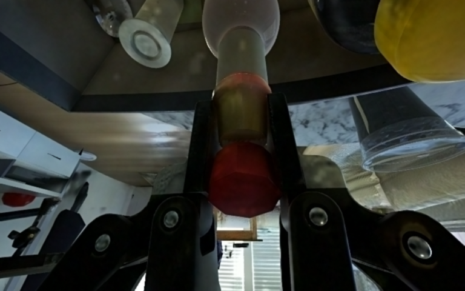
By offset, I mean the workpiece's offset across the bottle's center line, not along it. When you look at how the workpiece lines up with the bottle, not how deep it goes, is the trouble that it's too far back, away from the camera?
Yes

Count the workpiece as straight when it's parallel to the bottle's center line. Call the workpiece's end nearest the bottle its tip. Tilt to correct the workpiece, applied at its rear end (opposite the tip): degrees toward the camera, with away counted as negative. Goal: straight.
-24°

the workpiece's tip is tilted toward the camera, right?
no
